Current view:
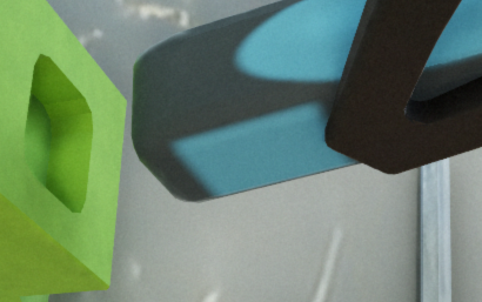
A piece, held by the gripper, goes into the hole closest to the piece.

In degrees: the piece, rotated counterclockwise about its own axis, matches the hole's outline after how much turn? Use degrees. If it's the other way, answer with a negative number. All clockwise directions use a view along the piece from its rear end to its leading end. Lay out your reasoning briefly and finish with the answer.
Across its leading end, its midline runs from [150, 181] to [152, 84]
Matched to the hole, that would run from [152, 183] to [150, 82]
So it's rolled about 4° clockwise
So: 4
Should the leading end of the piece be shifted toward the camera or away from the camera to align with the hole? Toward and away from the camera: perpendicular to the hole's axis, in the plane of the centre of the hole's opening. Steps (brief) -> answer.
Leading end at [151, 131], hole at [60, 134]
Gap along the axis ≈ 18.9 mm
Pushed straight in, it lands at [65, 144]
Its miss has a component of 3.0 px away from the camera
Scale that way ≈ 2.2 px/mm
Offset = 3.0 / 2.2 = 1.4 mm
So: toward
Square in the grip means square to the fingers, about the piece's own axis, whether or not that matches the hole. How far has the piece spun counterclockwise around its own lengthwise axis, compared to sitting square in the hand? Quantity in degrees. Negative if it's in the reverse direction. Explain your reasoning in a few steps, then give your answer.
Across its leading end, its midline runs from [150, 181] to [152, 84]
Square in the fingers, that would run from [144, 174] to [157, 91]
So it's rolled about 12° counterclockwise
So: 12
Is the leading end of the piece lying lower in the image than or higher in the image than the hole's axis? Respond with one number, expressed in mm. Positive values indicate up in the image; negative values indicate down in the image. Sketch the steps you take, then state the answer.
Leading end at [151, 131], hole at [60, 134]
Gap along the axis ≈ 18.9 mm
Pushed straight in, it lands at [65, 144]
Its miss has a component of 9.7 px down in the image
Scale that way ≈ 4.96 px/mm
Offset = 9.7 / 4.96 = 2.0 mm
So: -2.0
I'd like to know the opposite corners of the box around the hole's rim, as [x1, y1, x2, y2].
[20, 42, 95, 222]
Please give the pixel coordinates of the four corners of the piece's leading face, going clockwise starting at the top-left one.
[127, 53], [175, 113], [175, 208], [123, 152]
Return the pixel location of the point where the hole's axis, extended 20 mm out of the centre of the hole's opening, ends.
[152, 120]
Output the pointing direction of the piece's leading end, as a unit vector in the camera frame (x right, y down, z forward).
[-0.87, 0.23, 0.43]
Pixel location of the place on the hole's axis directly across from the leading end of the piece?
[147, 121]
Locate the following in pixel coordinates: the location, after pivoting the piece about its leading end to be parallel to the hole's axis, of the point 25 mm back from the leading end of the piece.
[276, 112]
